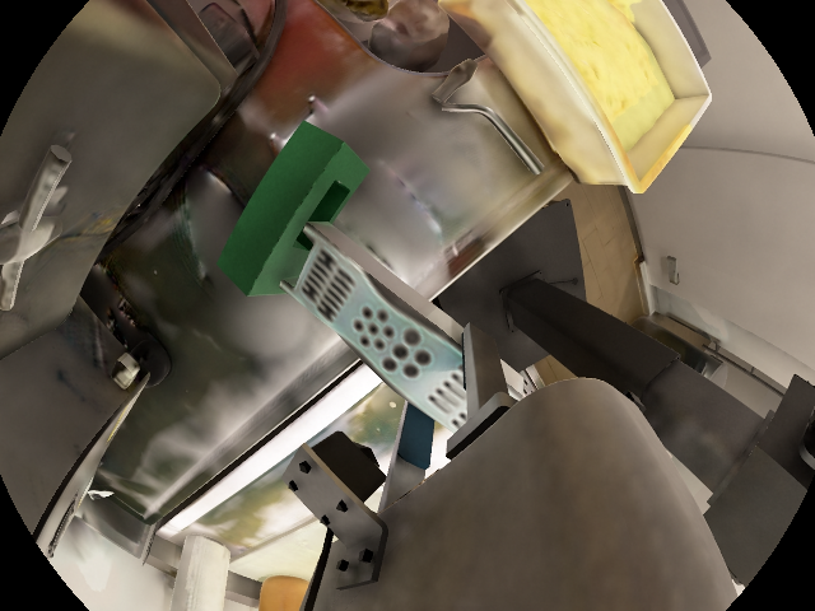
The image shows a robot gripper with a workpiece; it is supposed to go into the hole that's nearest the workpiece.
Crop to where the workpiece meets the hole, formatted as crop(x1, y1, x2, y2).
crop(190, 80, 560, 450)
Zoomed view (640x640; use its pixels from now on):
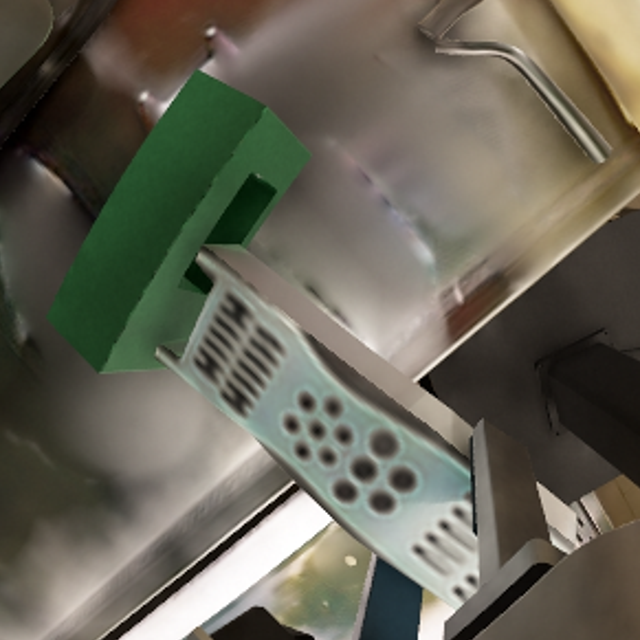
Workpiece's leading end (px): x=193, y=300
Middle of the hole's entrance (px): x=227, y=236
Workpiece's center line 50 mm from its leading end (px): x=281, y=375
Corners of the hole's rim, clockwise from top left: x=252, y=169, x=279, y=189, x=207, y=295, x=174, y=288
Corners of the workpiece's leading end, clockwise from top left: x=200, y=244, x=240, y=242, x=189, y=347, x=150, y=358
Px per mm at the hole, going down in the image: 2.4
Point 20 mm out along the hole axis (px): x=262, y=261
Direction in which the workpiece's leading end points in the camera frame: [-0.77, -0.62, 0.13]
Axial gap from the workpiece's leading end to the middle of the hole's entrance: 5 mm
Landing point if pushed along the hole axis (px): x=185, y=293
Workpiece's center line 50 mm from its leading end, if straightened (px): x=283, y=373
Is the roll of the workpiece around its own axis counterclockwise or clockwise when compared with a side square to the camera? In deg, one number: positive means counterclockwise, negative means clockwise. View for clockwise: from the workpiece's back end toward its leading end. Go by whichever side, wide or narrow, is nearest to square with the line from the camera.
30.3
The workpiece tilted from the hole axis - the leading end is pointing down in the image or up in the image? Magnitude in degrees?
Up, 1.2°
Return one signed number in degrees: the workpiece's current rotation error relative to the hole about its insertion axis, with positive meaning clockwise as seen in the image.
-14.5
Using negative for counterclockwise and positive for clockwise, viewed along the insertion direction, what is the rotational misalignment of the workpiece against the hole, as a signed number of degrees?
-14.5°
